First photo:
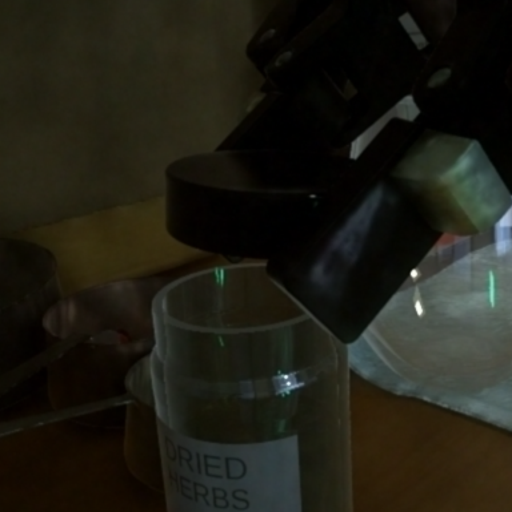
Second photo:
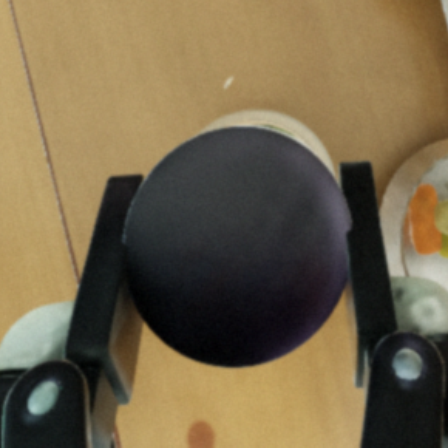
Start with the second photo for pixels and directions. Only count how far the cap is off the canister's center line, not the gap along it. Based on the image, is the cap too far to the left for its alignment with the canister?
Yes
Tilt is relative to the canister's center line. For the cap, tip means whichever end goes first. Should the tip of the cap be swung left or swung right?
It should be swung left.
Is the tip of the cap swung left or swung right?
It's swung right.
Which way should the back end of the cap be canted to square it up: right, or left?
It should be canted right.
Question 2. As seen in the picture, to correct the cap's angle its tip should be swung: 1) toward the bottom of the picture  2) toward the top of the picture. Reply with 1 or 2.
1
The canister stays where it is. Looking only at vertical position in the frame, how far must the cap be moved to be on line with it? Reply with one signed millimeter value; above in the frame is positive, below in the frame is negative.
+7.0 mm
